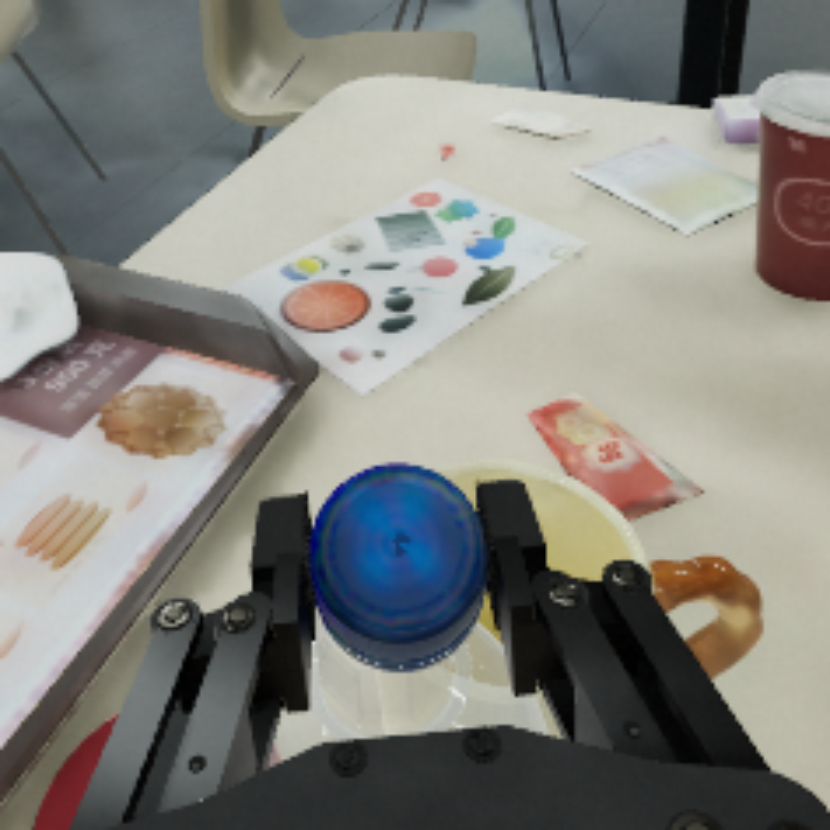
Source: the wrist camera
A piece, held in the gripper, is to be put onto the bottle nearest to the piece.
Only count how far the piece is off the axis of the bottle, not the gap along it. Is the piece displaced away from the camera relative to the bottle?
Yes
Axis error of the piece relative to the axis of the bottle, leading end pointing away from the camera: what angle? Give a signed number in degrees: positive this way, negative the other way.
19
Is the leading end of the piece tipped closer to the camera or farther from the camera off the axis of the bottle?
Farther
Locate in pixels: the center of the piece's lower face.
[398, 580]
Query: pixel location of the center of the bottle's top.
[382, 613]
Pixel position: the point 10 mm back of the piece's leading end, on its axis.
[398, 559]
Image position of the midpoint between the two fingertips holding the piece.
[394, 515]
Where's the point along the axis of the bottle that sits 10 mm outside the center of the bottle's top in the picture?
[379, 576]
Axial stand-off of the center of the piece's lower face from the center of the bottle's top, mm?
5.9 mm
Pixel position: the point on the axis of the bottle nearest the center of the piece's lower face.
[380, 592]
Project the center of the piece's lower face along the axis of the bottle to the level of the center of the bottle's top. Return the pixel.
[400, 601]
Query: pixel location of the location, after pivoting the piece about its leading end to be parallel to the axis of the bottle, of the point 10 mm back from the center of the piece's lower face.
[396, 542]
